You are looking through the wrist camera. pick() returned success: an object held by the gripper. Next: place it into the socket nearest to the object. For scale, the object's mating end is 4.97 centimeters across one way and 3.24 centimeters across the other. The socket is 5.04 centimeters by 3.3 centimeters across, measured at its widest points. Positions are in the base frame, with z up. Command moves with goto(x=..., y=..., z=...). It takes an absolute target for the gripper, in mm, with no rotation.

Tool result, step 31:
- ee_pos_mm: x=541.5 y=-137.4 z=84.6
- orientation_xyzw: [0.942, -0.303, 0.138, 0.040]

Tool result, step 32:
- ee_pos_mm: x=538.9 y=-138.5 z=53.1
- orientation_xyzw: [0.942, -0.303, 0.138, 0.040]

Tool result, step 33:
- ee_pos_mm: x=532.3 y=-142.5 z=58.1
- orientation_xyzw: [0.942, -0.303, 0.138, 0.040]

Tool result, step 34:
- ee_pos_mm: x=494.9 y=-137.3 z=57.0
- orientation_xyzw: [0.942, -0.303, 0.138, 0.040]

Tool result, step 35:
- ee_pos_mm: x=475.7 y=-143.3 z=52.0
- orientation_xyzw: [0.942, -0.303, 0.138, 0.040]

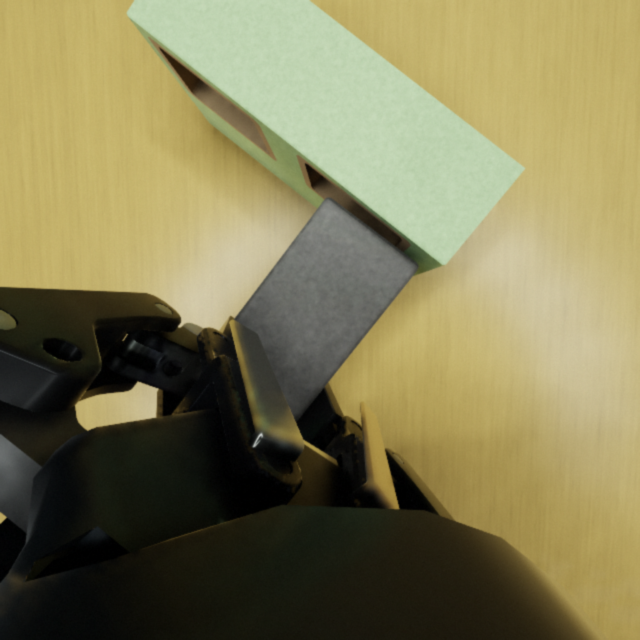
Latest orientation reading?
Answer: [0.942, -0.303, 0.138, 0.040]
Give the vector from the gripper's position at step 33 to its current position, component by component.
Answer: x=-56.6 y=-0.8 z=-6.1
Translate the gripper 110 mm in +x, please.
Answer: goto(x=585.7, y=-143.3, z=52.0)
